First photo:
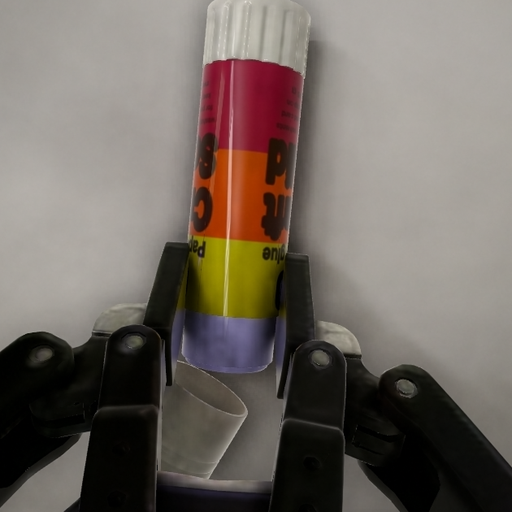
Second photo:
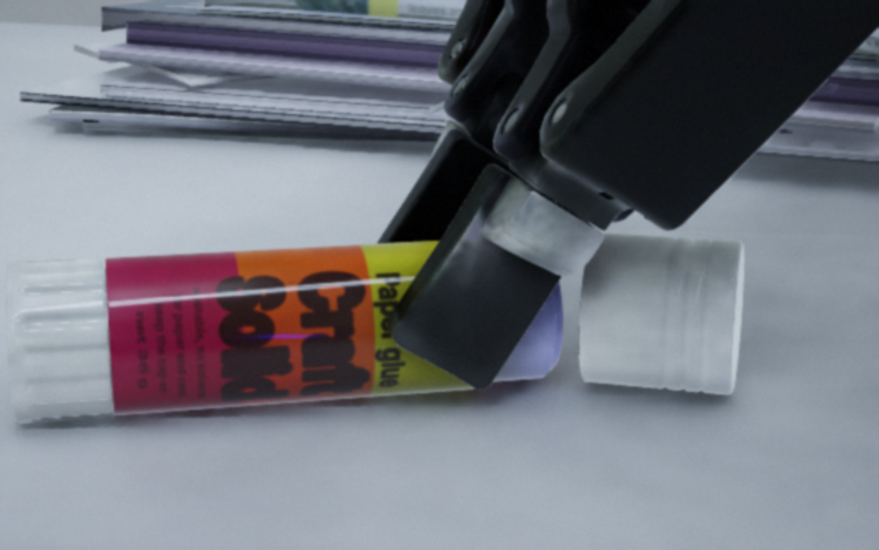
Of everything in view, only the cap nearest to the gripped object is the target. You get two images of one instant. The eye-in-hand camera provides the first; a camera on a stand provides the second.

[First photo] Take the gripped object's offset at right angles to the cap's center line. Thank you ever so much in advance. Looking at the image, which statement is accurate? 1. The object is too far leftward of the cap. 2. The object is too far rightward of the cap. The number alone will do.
2

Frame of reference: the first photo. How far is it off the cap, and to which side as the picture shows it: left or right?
1 mm to the right

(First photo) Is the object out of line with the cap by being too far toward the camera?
No

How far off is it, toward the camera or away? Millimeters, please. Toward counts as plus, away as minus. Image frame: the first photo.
-2 mm

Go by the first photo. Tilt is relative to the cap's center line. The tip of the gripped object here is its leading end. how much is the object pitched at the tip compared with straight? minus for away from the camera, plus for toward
-3°

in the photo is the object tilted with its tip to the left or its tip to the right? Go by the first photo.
right
